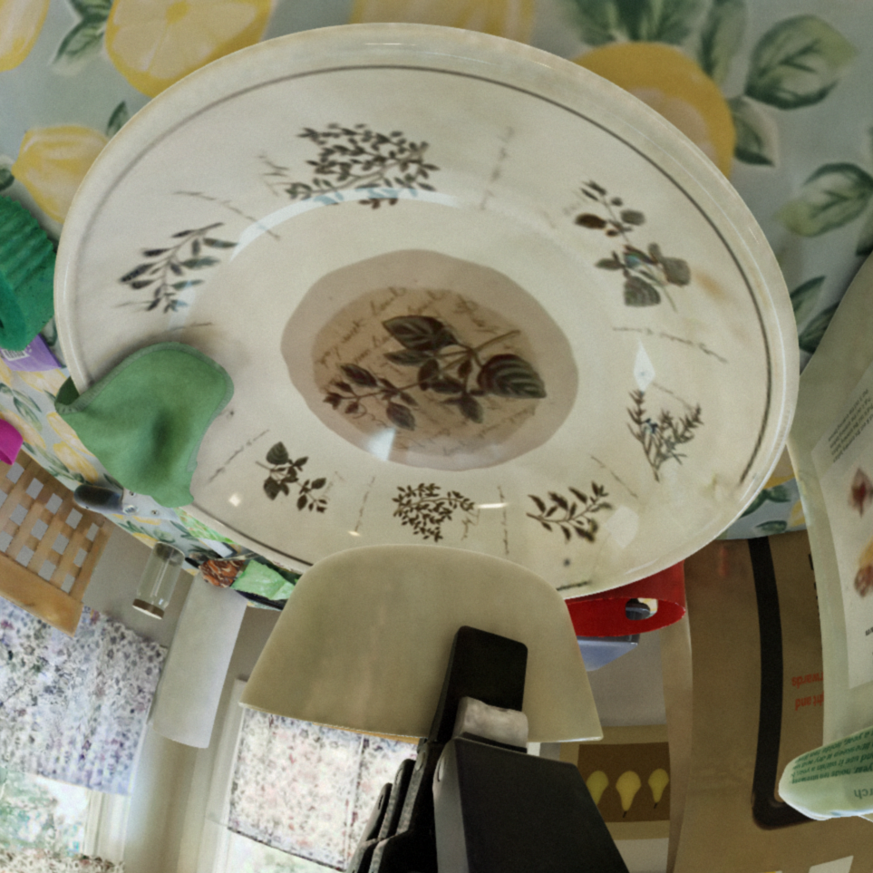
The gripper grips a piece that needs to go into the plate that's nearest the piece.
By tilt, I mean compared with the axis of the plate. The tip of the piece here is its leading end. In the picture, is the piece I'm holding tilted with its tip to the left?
Yes
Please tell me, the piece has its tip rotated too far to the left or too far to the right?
Too far to the left.
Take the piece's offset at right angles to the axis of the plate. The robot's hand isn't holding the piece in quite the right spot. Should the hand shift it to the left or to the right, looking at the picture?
It should shift it to the left.
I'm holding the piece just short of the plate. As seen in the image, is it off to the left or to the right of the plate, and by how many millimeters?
To the right, 30.5 mm
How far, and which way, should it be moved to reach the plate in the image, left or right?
30.5 mm left
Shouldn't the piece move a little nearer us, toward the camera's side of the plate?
Yes
